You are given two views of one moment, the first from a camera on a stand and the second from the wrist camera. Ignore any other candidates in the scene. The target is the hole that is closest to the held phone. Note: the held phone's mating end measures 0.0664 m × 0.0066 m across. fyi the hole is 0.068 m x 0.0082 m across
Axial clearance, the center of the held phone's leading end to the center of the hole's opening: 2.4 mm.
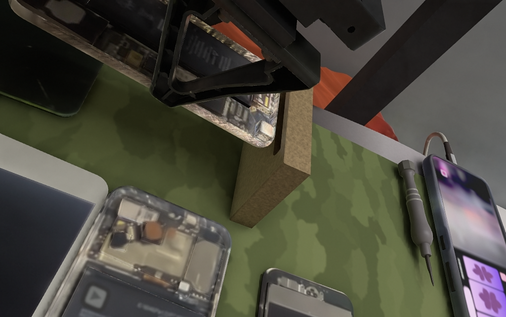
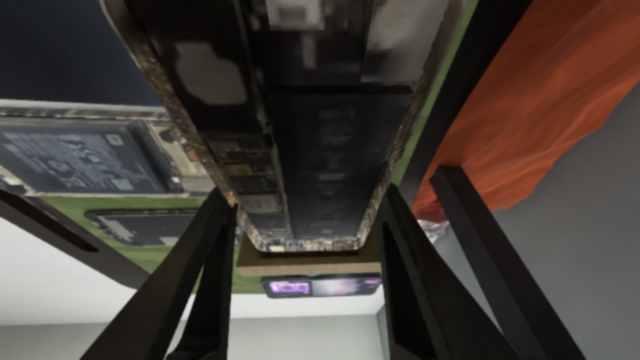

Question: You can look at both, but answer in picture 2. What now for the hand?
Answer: Tilt the held phone's rear end 7° away from the viewer, pivoting on its leading end. Move the held phone 1.6 mm toward the viewer. Then slide it straight in.
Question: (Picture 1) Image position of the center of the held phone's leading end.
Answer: (276, 110)
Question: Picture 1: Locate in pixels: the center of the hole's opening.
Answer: (281, 110)
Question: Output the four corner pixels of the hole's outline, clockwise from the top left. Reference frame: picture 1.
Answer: (288, 70), (280, 149), (272, 157), (281, 79)
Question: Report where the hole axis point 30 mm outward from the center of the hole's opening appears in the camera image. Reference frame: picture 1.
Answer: (235, 88)
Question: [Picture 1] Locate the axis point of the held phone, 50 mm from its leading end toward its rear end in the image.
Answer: (202, 66)
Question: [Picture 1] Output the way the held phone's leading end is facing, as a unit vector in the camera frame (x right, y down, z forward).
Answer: [0.82, 0.44, 0.36]
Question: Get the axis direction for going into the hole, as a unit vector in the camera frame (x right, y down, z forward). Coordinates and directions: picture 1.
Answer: [0.88, 0.38, 0.28]
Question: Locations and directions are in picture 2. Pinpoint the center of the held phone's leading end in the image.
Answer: (310, 247)
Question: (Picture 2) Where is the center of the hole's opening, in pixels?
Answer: (310, 251)
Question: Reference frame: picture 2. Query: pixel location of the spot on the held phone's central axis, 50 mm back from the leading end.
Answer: (306, 210)
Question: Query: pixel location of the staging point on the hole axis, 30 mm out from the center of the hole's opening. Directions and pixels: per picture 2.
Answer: (308, 226)
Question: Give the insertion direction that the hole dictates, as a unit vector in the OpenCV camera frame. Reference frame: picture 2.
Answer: [0.00, 0.68, 0.73]
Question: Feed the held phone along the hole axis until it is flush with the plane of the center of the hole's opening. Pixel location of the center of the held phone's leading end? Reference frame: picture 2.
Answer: (310, 248)
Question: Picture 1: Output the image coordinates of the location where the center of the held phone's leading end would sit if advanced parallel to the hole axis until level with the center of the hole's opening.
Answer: (279, 112)
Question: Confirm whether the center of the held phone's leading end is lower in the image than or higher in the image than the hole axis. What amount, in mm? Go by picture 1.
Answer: Lower, 1.3 mm
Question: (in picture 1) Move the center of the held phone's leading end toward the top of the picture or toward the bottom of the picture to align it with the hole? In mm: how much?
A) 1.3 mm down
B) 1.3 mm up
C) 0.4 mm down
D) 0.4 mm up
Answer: B
